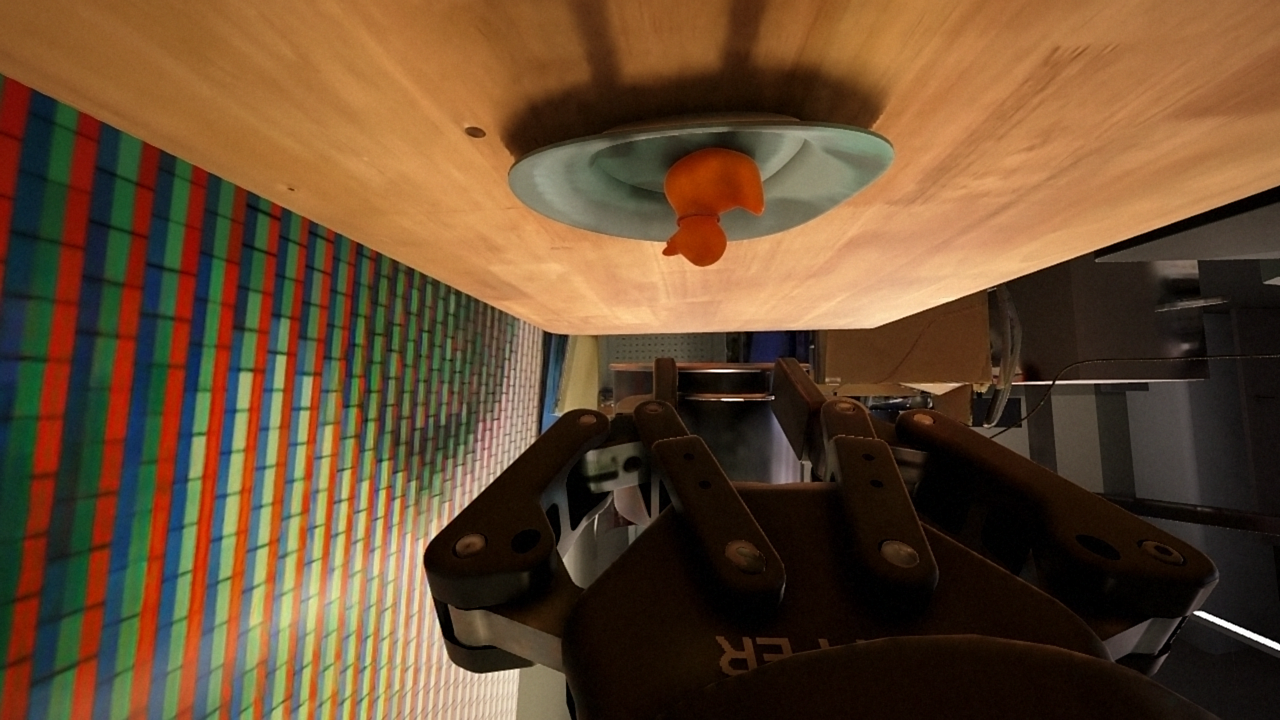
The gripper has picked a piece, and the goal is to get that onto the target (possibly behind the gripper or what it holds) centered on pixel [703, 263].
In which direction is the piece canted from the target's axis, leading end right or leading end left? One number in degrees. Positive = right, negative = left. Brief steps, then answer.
Leading end at x=706, y=363
30 mm back along its center line: x=706, y=425
If it were straight, that would be at x=707, y=425
The difference has a component of 1.1 px left
At about 2.08 px/mm, that's 1.1 / 2.08 = 0.5 mm
Its tail end leans asin(0.5 / 30) = 1° that way, so its leading end points right
Answer: 1

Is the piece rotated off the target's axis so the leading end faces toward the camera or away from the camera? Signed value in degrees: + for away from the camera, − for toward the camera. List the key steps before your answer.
If it were straight, the piece would be seen about 86° from end-on
It's seen about 91° from end-on
Its tail end leans 91 - 86 = 5° away from the camera, so its leading end points toward the camera
Answer: -5

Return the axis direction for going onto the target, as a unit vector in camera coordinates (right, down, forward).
[-0.01, -1.00, 0.08]

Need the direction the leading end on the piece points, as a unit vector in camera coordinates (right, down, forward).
[-0.01, -1.00, 0.00]

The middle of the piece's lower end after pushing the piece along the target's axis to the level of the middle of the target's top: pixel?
x=703, y=264
